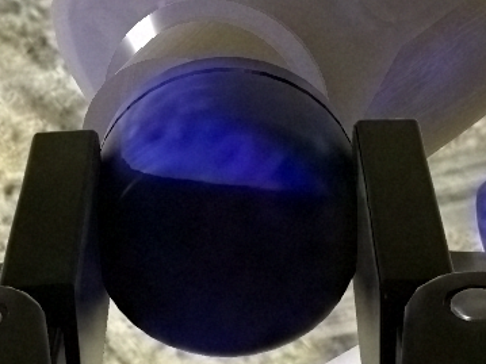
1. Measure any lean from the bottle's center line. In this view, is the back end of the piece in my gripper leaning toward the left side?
No

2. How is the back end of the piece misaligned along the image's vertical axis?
Tilted down

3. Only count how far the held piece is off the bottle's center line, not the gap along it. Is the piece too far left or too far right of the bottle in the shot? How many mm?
Right, 8 mm

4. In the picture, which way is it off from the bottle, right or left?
right

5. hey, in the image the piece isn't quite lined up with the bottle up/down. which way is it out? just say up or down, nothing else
up

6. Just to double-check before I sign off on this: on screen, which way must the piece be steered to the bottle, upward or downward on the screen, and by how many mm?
Downward, 2 mm

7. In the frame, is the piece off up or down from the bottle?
up
